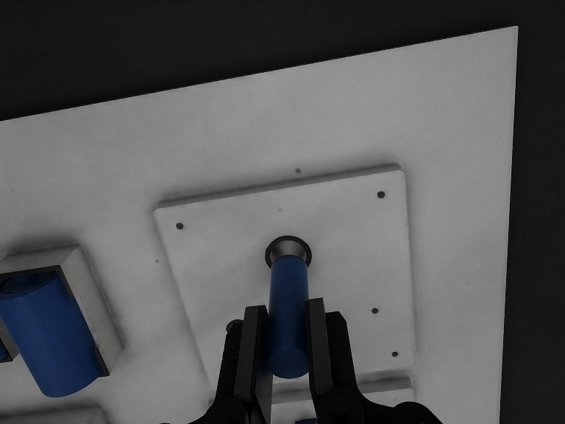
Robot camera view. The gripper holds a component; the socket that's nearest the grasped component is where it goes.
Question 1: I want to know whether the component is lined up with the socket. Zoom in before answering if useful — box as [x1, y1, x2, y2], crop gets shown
[180, 170, 380, 370]
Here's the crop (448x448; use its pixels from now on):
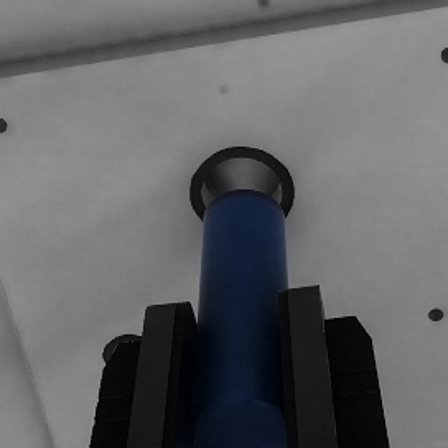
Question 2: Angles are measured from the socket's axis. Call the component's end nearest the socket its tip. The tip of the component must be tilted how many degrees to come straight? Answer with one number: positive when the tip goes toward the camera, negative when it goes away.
-9°
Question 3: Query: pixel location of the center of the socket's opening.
(241, 193)
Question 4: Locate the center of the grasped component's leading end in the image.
(244, 219)
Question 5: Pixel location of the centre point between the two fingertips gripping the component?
(243, 365)
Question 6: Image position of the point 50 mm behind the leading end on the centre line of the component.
(241, 435)
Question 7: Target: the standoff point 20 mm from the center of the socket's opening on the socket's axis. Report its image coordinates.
(241, 247)
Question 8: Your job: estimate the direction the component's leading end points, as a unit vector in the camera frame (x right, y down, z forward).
[0.02, -0.54, 0.84]
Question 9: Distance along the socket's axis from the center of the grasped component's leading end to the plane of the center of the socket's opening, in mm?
10.9 mm
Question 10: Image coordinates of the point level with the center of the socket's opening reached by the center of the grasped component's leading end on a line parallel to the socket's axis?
(244, 191)
